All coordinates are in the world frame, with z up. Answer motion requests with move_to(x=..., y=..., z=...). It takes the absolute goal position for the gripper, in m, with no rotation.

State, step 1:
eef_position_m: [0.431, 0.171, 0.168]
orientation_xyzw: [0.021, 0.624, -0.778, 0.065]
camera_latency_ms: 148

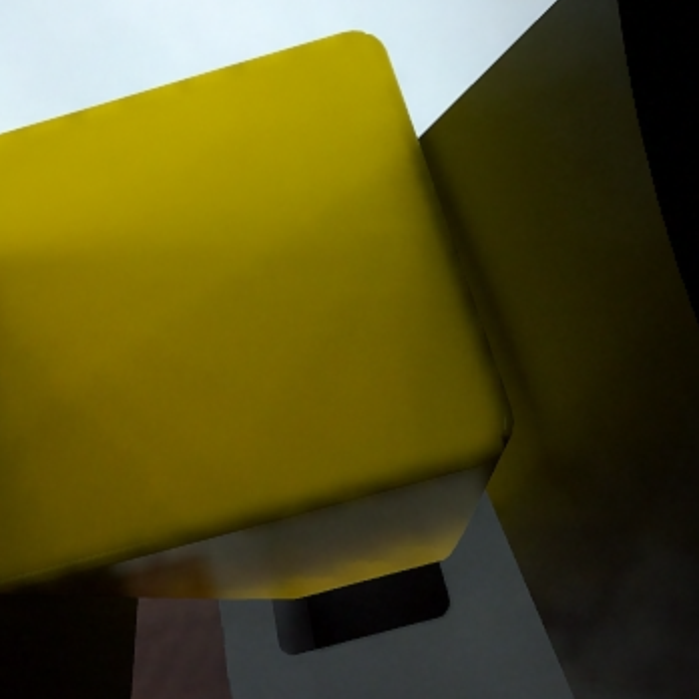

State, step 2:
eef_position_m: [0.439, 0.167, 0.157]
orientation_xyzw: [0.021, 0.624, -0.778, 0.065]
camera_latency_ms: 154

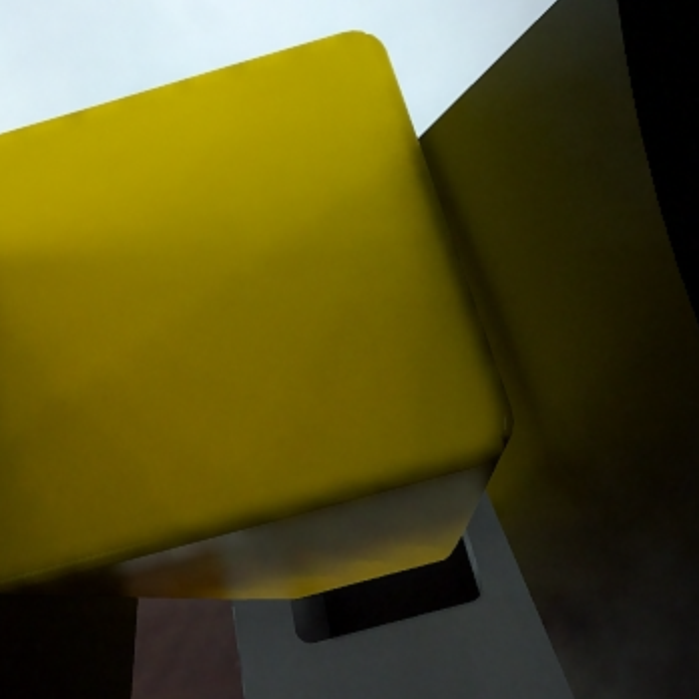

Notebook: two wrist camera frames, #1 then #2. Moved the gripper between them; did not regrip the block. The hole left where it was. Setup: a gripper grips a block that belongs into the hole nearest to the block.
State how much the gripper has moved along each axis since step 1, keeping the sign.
[0.008, -0.004, -0.011]
